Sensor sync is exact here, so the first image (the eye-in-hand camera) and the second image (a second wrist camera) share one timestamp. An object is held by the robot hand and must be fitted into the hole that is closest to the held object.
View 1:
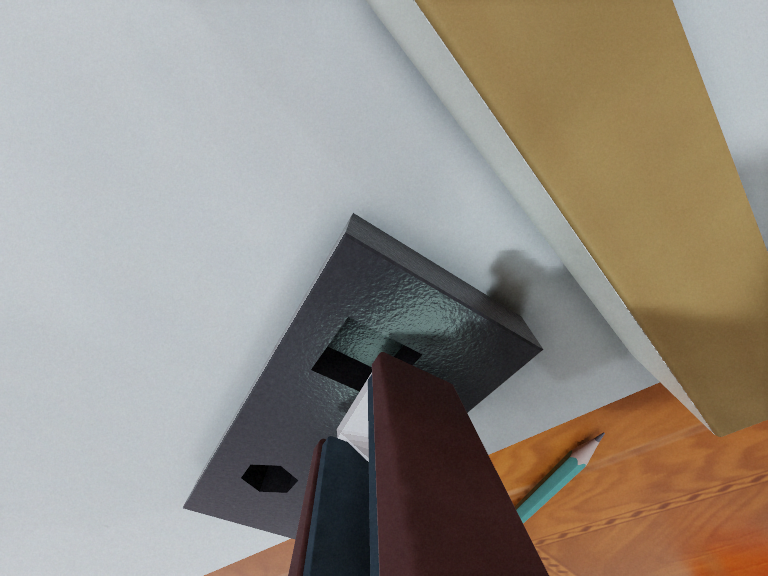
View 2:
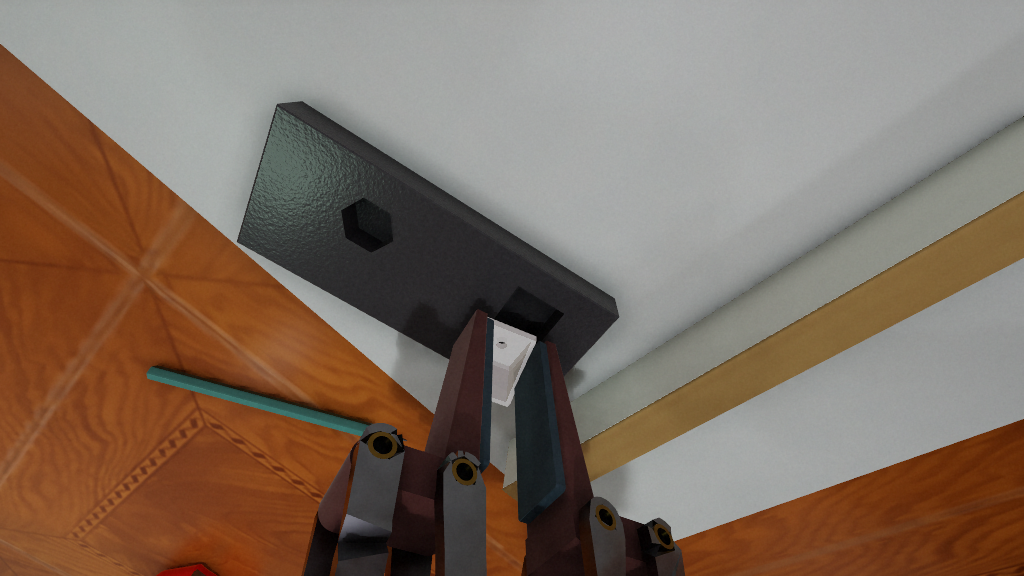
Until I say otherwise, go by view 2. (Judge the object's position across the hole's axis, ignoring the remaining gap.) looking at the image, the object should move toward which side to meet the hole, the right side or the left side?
the right side

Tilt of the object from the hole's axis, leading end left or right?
Left

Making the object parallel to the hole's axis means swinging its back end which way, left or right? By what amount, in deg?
Left, 4 deg

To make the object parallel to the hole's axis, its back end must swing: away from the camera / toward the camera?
Toward

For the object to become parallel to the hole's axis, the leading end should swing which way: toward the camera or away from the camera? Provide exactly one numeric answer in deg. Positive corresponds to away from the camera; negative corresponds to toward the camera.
13

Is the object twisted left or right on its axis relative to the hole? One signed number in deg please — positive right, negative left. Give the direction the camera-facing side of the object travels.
-4

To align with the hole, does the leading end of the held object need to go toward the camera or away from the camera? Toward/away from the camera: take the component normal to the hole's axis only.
Toward

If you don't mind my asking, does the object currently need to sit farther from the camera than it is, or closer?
closer

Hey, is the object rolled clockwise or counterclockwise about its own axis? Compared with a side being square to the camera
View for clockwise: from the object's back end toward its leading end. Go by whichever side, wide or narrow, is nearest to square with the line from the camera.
Clockwise

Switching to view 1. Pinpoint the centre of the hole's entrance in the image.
[365, 362]

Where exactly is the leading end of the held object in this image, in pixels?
[390, 408]

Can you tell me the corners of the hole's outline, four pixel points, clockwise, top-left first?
[348, 316], [422, 354], [379, 400], [310, 369]

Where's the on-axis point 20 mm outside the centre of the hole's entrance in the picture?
[358, 429]

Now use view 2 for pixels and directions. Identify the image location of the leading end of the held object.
[500, 343]

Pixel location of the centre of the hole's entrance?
[525, 320]

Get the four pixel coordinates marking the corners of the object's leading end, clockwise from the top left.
[487, 316], [536, 336], [510, 366], [465, 349]

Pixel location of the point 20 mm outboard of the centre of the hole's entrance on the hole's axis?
[521, 349]

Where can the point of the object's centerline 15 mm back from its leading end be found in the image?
[496, 373]

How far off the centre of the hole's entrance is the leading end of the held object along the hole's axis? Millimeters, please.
7.1 mm

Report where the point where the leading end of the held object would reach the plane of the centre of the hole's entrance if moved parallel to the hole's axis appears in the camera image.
[502, 333]

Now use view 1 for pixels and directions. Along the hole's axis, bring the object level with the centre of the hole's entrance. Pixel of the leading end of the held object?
[390, 387]
